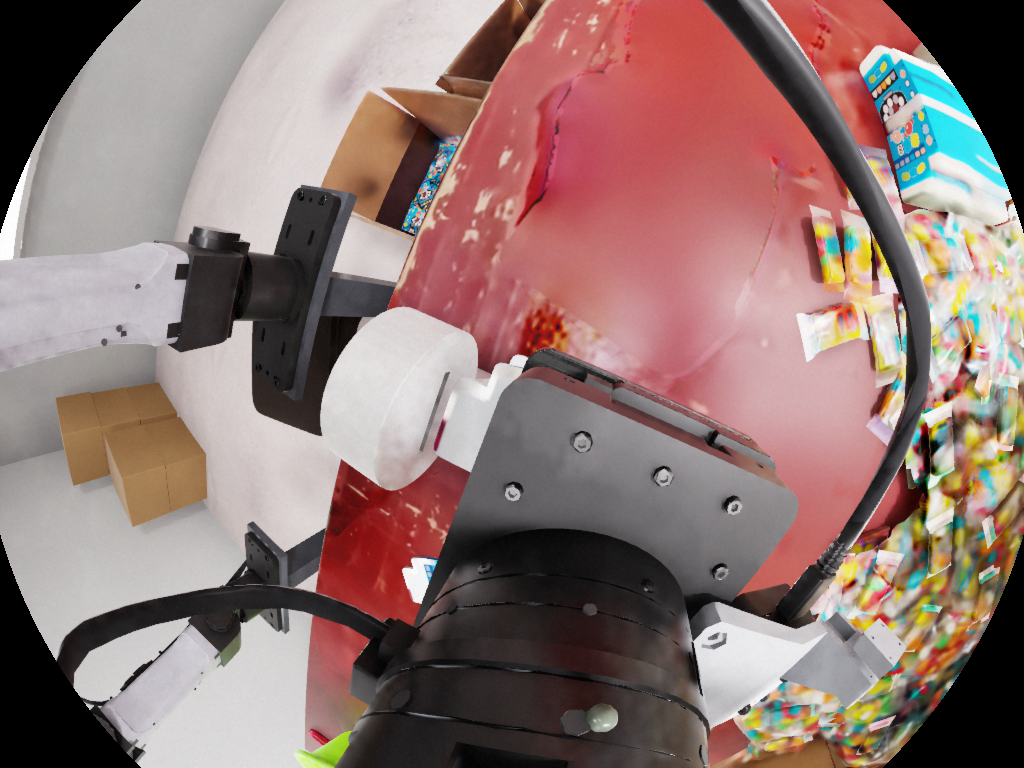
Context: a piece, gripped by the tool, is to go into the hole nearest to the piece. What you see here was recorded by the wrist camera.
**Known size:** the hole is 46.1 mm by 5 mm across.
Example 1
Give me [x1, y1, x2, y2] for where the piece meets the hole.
[350, 340, 530, 520]
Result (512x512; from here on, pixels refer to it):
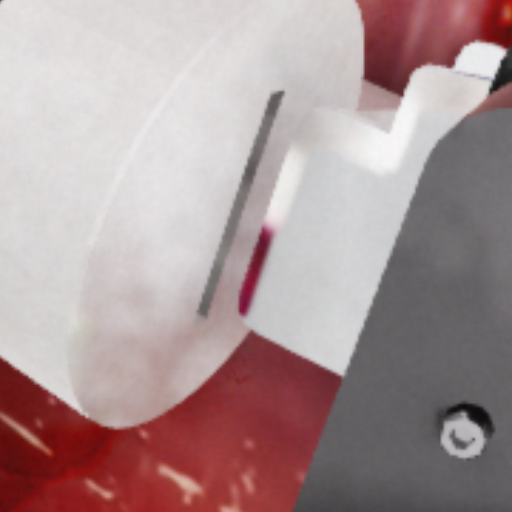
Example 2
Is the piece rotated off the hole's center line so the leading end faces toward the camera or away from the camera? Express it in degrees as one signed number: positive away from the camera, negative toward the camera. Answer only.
-5
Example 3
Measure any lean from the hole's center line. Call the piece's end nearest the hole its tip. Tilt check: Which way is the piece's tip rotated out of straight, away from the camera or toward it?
The tip is rotated 5° toward the camera.
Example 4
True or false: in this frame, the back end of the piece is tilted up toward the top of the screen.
True
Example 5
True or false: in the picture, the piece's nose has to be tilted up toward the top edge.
True
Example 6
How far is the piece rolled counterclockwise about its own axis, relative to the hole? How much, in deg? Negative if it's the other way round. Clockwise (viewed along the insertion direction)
2
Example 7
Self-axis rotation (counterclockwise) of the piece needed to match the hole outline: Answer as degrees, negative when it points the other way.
-2
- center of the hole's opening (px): [236, 212]
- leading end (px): [268, 212]
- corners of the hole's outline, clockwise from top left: [271, 92], [285, 89], [206, 318], [192, 326]
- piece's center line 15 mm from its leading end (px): [346, 249]
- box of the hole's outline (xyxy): [192, 89, 285, 326]
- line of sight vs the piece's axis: 75°
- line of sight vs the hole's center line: 68°
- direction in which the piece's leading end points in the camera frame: [-0.91, -0.40, 0.13]
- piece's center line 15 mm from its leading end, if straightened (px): [342, 252]
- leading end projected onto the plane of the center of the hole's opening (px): [243, 198]
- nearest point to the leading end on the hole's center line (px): [261, 226]
